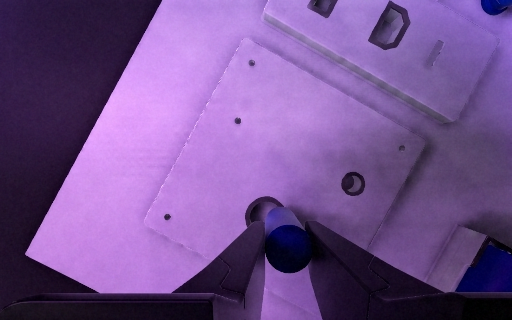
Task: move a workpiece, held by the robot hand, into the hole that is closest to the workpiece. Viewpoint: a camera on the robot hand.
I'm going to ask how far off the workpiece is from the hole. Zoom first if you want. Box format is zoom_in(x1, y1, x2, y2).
zoom_in(200, 150, 320, 270)
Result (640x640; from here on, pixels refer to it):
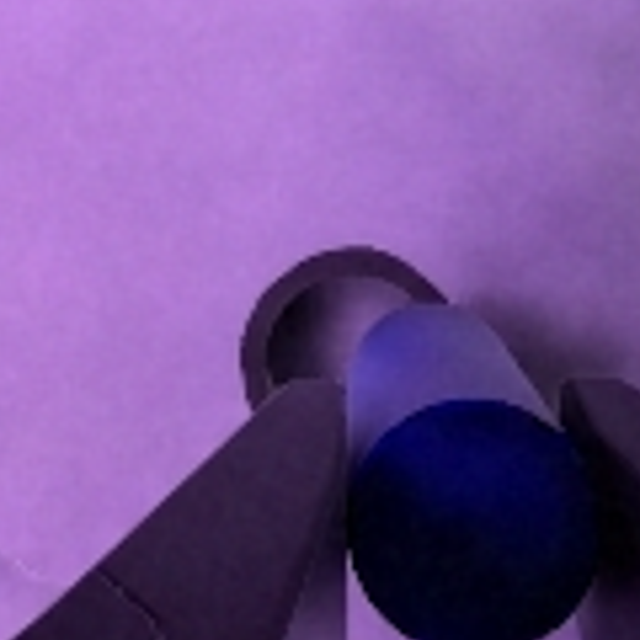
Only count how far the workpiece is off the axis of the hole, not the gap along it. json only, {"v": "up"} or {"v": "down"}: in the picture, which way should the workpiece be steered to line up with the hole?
{"v": "up"}
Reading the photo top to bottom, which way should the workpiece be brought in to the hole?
Toward the top
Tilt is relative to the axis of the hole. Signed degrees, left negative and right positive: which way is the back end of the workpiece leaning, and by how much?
-4°
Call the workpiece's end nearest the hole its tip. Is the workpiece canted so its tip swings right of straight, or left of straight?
Right
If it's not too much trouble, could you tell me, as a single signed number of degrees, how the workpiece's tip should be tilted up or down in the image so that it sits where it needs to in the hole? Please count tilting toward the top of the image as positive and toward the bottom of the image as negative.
+5°
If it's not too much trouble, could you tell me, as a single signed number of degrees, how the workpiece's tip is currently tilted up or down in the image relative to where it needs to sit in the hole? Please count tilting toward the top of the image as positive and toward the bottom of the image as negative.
-5°
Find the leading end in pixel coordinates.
(430, 385)
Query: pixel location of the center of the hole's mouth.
(352, 361)
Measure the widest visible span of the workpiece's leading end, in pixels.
170 px
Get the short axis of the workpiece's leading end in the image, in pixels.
166 px
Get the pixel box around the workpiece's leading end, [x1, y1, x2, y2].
[347, 302, 514, 469]
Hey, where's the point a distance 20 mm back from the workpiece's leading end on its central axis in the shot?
(443, 428)
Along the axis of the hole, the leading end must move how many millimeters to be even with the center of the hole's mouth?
Unclear from nearly end-on: about 0 to 16 mm. A side view would help.
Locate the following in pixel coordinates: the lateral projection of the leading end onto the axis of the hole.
(356, 375)
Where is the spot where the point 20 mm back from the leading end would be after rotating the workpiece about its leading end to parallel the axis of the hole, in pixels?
(461, 449)
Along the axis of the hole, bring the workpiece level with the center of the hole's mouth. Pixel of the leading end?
(423, 371)
